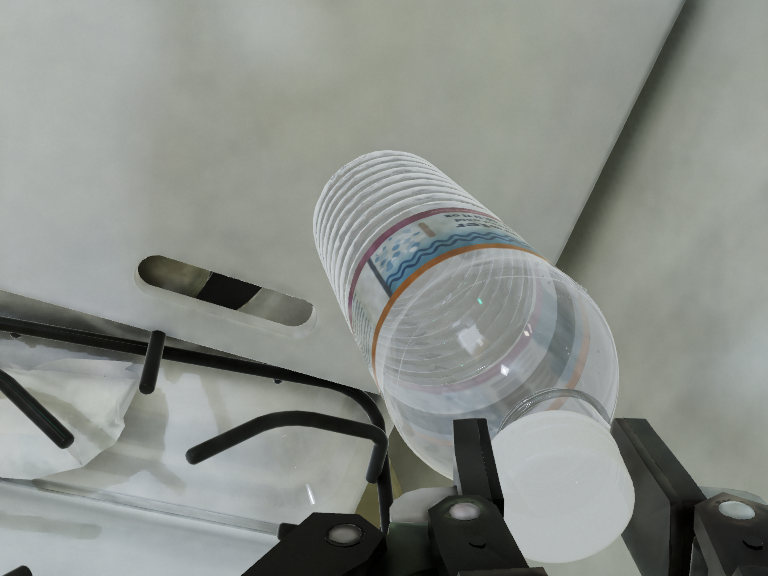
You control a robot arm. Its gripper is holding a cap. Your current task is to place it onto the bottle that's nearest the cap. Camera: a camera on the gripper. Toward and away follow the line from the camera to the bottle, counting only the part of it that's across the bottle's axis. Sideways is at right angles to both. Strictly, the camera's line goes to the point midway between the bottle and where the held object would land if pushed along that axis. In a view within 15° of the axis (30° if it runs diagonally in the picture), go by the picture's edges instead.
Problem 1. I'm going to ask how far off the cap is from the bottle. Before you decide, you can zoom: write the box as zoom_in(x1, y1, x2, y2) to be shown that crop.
zoom_in(360, 256, 680, 576)
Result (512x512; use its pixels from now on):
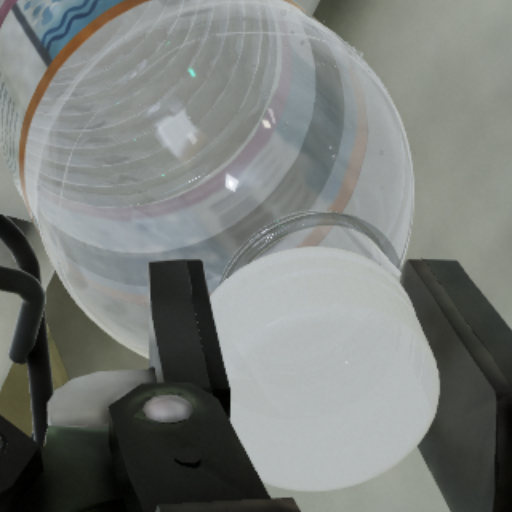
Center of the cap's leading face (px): [303, 341]
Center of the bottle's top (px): [313, 304]
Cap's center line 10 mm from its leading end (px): [321, 393]
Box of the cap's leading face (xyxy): [191, 246, 415, 430]
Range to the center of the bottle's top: 18.4 cm
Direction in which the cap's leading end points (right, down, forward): [-0.02, -0.41, 0.91]
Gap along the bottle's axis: 15.5 mm
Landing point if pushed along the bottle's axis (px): [257, 277]
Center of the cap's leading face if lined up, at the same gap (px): [362, 368]
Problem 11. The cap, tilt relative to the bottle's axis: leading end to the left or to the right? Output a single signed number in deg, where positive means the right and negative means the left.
11
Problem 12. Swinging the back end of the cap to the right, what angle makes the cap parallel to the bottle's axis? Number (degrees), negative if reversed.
11
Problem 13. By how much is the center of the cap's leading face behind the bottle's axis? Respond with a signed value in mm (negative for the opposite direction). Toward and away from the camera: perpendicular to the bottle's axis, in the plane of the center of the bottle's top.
-9.5
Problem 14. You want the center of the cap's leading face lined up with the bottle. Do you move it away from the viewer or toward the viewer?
Away
